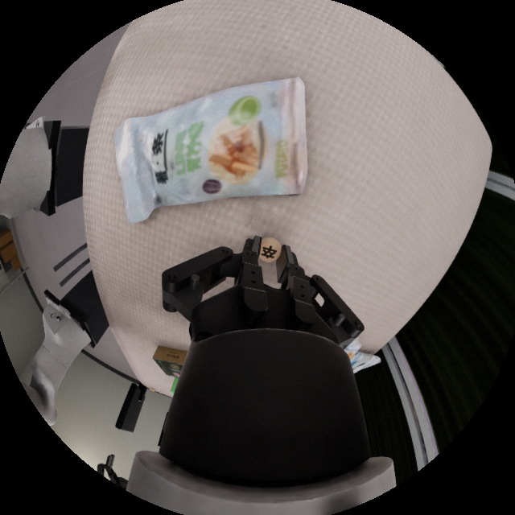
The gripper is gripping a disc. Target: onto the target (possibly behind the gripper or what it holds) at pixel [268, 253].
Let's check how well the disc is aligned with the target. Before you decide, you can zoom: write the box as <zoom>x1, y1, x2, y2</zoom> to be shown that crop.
<zoom>220, 210, 320, 310</zoom>
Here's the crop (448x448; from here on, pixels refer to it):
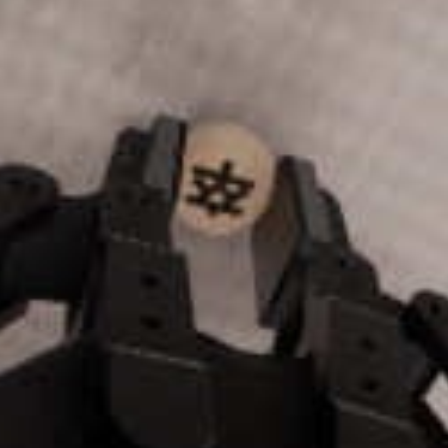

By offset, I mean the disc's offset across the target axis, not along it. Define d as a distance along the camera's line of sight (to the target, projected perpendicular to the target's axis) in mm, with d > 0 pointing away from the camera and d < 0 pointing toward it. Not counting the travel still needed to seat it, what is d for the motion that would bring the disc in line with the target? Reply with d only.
9.2

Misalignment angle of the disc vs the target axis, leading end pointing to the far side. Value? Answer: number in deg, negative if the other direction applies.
1

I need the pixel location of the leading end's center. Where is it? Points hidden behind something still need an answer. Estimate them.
(219, 167)

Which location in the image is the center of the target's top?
(218, 194)

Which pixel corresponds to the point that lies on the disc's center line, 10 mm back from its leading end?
(219, 187)

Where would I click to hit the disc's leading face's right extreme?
(270, 166)

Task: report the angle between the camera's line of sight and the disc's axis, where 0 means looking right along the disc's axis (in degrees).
26

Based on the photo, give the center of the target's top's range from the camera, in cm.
19.7 cm

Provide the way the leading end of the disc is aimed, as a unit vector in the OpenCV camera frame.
[0.05, -0.48, 0.88]

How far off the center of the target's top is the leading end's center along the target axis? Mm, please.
3.9 mm

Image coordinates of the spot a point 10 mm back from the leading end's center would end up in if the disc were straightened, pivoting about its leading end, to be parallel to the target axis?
(219, 187)

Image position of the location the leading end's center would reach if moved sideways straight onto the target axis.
(218, 202)

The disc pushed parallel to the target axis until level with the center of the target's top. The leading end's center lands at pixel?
(219, 159)
